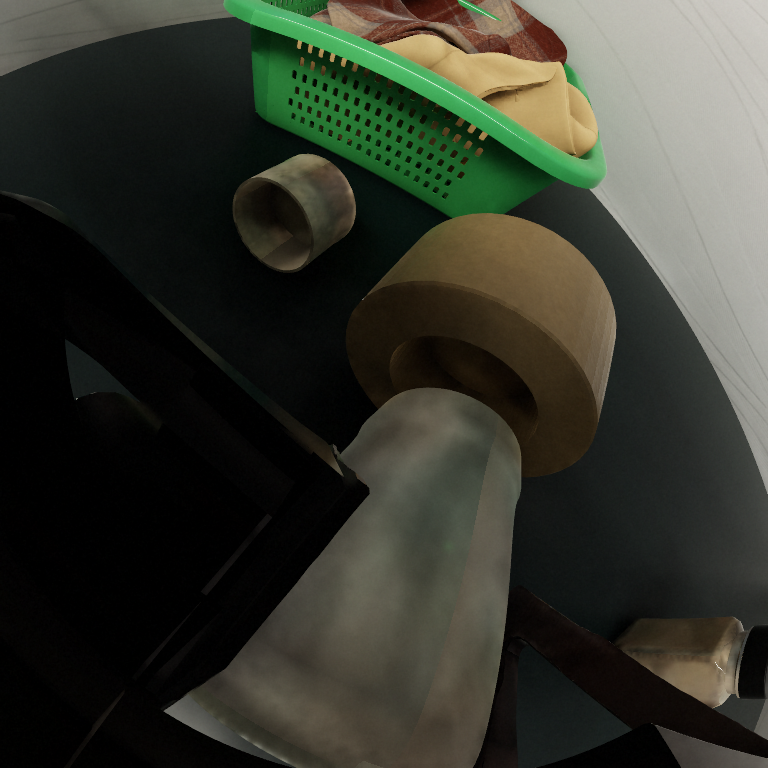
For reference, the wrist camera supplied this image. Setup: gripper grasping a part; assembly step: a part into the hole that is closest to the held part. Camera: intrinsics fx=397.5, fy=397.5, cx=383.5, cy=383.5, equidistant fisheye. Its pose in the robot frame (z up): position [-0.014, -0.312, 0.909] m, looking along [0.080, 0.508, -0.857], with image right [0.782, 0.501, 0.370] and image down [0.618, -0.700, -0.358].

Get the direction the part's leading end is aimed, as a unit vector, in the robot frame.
[0.02, 0.97, -0.26]

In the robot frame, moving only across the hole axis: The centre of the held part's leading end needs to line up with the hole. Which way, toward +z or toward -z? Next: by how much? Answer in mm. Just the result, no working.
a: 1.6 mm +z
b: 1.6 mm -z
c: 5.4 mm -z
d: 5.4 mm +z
b

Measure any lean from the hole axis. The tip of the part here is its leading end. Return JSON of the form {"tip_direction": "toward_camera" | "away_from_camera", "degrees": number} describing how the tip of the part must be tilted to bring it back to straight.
{"tip_direction": "toward_camera", "degrees": 14.7}

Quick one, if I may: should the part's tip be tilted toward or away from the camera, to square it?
Toward

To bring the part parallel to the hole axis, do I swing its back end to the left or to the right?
Left

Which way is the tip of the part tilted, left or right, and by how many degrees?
Left, 3.6 degrees

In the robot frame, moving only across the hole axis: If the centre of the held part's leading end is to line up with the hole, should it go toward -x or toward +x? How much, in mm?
3.2 mm -x
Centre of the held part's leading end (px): (445, 450)
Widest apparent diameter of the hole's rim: 162 px
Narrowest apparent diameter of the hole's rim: 94 px
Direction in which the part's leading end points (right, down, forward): [0.40, -0.57, 0.72]
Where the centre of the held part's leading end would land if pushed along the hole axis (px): (470, 403)
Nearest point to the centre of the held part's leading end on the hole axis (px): (434, 445)
